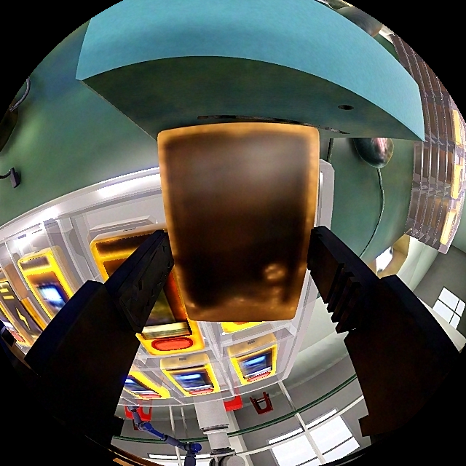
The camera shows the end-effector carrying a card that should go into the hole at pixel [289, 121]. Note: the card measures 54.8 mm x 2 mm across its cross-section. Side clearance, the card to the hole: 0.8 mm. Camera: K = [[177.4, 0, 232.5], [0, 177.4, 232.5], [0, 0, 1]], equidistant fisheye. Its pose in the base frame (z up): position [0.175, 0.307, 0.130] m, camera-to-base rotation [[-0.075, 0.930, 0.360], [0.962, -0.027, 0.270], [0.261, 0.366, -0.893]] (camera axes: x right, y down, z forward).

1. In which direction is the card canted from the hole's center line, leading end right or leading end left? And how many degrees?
right, 1°
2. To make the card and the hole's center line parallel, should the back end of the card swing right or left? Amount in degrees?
right, 1°
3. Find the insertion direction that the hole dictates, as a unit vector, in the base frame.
[-0.99, -0.13, 0.00]
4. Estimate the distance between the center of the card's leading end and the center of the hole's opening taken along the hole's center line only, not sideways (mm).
2 mm
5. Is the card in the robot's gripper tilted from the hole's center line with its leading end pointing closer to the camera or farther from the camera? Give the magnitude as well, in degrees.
farther, 1°
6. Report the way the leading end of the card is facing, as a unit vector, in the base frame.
[-0.99, -0.11, 0.00]
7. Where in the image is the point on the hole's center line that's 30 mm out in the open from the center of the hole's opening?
[290, 202]
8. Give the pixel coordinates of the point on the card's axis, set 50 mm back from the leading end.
[241, 260]
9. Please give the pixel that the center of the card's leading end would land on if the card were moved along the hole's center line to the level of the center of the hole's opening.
[237, 118]
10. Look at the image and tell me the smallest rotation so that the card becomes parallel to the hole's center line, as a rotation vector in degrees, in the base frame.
[0, 0, 1]
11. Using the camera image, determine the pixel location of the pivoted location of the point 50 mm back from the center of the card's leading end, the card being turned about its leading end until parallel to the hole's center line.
[243, 259]
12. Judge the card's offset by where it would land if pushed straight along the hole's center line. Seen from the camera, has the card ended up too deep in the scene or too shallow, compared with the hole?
Too shallow
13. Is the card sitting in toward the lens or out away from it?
in
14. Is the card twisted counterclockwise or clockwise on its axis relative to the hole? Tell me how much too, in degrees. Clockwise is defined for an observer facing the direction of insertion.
counterclockwise, 17°
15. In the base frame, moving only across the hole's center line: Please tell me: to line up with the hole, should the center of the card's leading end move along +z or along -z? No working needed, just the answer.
+z
